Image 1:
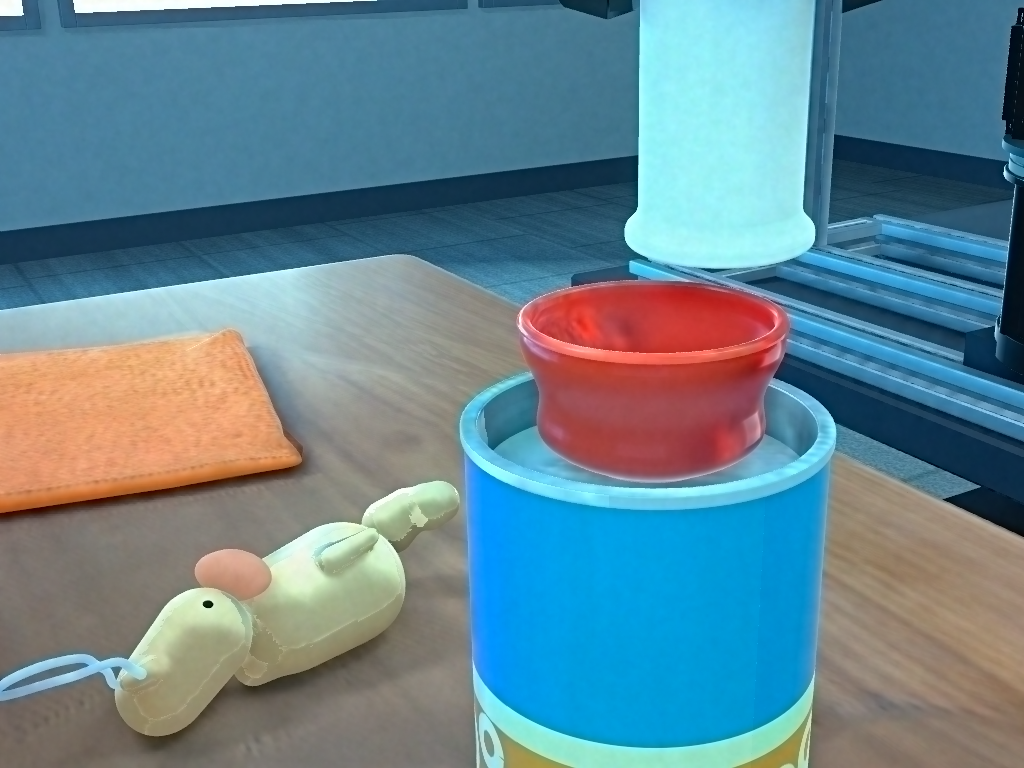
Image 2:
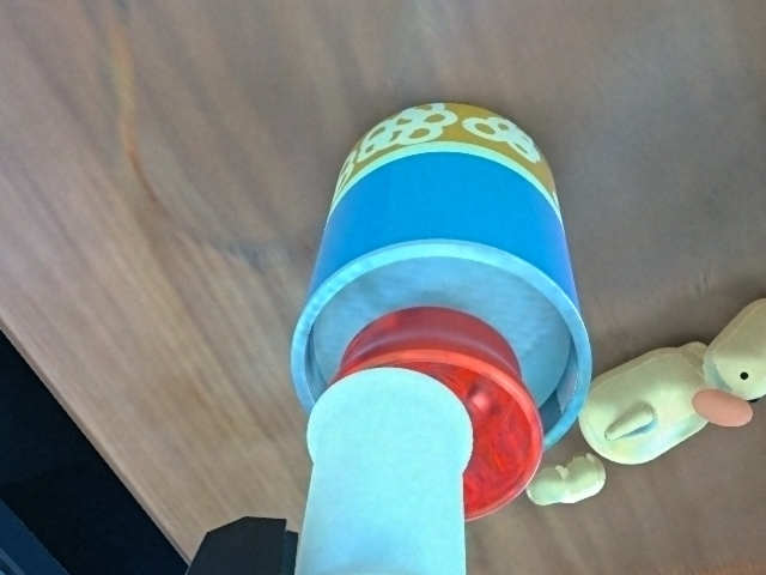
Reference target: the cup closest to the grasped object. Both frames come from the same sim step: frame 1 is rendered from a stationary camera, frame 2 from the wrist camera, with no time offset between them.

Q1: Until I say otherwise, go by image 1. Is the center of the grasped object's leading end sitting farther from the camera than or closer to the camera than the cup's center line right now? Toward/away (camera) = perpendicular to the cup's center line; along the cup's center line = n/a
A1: Closer
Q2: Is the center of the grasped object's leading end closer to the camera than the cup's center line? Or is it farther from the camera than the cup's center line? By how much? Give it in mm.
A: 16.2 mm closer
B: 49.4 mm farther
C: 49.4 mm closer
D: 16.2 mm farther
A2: A
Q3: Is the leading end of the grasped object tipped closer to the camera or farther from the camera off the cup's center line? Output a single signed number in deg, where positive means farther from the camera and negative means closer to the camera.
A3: 4
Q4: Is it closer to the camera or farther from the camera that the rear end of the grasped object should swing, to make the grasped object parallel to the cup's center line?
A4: Farther
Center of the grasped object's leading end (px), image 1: (718,239)
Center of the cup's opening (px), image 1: (651,313)
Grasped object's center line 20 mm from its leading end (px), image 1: (722,111)
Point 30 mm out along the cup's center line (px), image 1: (654,140)
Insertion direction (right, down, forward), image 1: [0.02, 0.94, 0.34]
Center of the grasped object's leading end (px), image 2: (390,434)
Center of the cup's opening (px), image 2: (426,446)
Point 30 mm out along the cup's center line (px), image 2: (421,564)
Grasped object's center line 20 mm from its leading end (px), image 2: (384,513)
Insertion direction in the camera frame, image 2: [0.07, -0.54, 0.84]
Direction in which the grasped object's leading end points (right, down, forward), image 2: [0.05, -0.48, 0.88]
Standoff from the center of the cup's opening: 17.1 mm
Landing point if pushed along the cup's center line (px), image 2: (395,374)
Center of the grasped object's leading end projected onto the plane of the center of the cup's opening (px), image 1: (714,343)
